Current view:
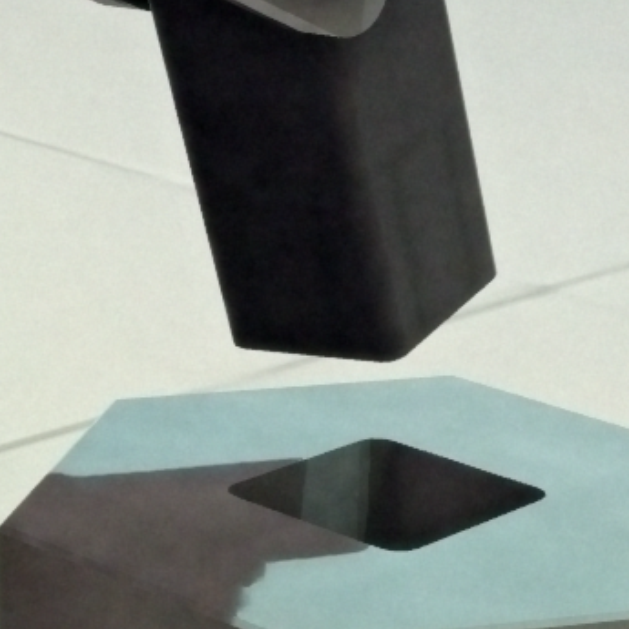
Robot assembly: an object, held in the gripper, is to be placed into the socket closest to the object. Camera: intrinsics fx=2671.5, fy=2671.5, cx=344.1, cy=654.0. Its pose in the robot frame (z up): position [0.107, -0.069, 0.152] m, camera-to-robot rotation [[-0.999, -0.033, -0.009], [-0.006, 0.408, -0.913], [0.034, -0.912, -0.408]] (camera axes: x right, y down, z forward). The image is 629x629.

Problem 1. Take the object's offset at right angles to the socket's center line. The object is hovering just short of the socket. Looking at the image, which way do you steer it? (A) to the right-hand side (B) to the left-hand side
A

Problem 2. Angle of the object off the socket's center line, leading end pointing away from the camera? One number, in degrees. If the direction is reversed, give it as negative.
8

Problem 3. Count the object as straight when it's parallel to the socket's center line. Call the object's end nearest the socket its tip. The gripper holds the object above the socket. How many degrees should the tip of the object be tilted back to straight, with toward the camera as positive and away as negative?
+8°

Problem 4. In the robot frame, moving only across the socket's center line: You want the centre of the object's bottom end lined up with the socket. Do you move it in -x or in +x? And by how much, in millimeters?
-x, 3.1 mm

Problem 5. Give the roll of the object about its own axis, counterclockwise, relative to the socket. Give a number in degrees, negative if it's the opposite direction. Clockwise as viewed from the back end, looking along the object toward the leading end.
8

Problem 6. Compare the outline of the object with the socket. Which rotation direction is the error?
Counterclockwise

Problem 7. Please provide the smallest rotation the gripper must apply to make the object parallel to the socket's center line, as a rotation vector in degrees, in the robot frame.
[7, -14, 0]

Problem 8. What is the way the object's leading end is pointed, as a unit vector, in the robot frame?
[-0.23, -0.12, -0.96]

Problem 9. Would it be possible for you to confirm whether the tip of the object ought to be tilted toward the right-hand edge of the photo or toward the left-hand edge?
It ought to be tilted toward the left-hand edge.

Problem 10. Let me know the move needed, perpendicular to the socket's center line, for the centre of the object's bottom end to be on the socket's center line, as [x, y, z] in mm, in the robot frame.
[-3.1, -3.5, 0.0]

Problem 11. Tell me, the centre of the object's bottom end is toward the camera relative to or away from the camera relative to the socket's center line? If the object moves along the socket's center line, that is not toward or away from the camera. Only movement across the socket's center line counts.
toward
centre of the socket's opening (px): [387, 491]
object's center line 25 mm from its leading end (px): [315, 80]
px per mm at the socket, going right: 9.3
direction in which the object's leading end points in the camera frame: [0.20, 0.84, 0.51]
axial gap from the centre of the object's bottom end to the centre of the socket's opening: 21.2 mm
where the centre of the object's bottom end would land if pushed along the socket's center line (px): [358, 502]
